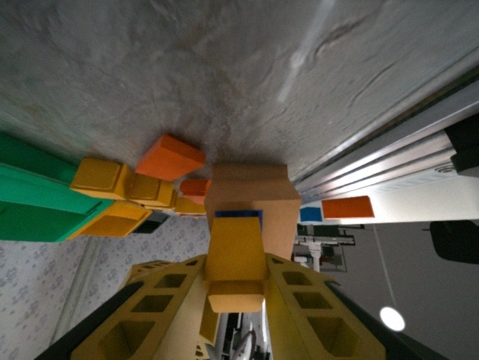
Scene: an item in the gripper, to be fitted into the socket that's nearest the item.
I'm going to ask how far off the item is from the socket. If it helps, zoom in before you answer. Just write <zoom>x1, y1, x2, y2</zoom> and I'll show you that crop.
<zoom>160, 180, 300, 320</zoom>
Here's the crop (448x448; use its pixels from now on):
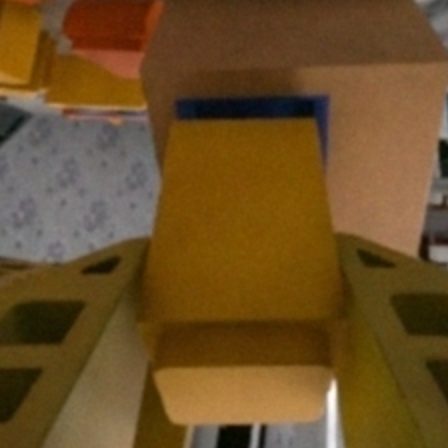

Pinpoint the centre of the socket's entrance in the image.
(255, 153)

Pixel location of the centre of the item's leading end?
(245, 165)

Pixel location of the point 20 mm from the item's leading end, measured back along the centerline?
(244, 249)

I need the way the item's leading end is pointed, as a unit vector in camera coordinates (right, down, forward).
[-0.01, -0.55, 0.83]

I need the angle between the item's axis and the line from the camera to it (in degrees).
54°

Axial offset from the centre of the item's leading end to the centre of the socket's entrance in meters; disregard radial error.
0.0038 m

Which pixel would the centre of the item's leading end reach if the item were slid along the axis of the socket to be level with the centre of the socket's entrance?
(245, 152)

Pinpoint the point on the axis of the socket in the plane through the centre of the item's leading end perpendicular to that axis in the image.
(254, 165)

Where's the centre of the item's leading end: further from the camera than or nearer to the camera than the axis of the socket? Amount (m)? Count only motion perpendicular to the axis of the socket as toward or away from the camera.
nearer, 0.0001 m

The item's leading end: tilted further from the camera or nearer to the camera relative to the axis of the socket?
nearer

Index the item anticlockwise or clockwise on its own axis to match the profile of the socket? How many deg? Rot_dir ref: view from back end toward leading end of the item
anticlockwise, 2°

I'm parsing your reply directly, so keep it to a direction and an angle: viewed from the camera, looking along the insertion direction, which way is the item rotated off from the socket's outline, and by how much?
clockwise 2°

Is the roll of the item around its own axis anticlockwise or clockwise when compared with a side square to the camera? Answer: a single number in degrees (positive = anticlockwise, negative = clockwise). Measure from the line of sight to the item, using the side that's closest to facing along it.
1
